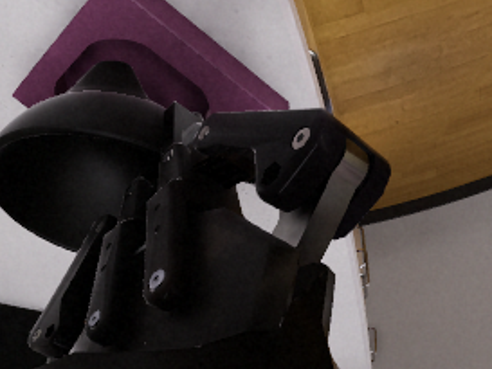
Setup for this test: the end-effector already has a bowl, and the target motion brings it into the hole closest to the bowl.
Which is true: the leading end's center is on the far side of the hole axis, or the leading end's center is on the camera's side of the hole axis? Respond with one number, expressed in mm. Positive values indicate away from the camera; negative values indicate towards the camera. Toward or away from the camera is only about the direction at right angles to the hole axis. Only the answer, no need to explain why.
+3.3
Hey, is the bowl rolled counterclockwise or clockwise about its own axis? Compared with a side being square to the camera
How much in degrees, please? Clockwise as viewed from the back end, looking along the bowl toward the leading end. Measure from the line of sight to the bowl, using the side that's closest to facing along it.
27° clockwise
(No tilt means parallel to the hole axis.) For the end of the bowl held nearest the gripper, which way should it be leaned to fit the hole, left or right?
left
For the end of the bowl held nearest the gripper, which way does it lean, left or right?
right
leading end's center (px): (124, 119)
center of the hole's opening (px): (128, 107)
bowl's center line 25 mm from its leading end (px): (115, 153)
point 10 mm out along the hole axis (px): (124, 118)
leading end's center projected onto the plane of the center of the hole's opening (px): (128, 111)
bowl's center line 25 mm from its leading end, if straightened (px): (111, 150)
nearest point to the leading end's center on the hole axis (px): (125, 115)
